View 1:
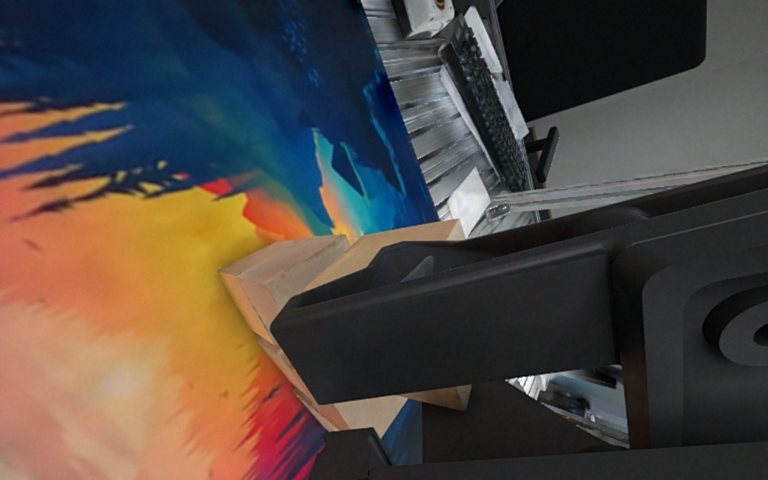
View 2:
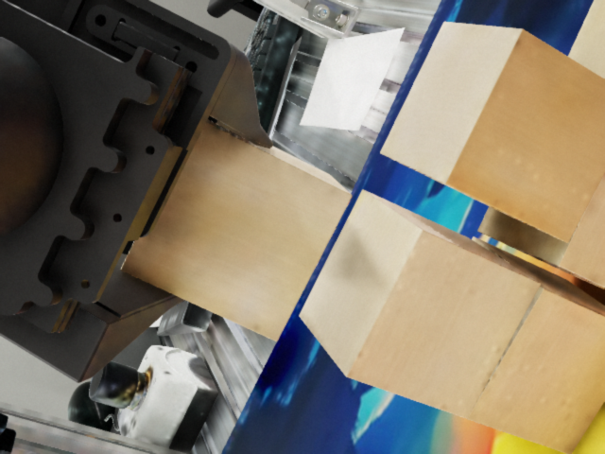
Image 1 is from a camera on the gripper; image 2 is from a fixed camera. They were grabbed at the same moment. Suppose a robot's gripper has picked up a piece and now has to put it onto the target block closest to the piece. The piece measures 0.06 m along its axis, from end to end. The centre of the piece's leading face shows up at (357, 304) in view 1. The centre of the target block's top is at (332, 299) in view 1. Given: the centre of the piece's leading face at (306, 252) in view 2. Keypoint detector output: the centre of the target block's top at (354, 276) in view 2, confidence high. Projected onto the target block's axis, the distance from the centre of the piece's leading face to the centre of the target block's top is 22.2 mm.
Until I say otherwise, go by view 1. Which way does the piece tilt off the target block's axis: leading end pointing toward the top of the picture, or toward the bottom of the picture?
down
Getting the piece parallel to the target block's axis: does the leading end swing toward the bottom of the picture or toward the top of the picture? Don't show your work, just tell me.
up
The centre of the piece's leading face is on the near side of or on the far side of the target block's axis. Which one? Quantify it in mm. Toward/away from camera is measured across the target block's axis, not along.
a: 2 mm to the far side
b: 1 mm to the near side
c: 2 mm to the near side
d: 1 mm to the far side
a
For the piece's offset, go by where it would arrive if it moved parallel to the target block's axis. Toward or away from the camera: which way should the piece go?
Toward the camera
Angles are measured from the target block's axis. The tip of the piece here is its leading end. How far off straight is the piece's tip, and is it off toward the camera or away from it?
10°, toward the camera
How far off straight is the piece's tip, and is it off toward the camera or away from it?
10°, toward the camera
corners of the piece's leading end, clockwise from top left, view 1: (297, 293), (362, 235), (396, 310), (350, 385)
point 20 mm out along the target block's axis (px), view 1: (351, 303)
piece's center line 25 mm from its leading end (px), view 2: (246, 223)
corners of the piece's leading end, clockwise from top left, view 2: (331, 175), (353, 195), (277, 342), (267, 299)
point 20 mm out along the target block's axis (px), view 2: (311, 259)
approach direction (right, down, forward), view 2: [0.84, 0.36, 0.40]
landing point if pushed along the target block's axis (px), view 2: (354, 271)
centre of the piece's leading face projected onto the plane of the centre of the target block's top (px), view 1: (335, 298)
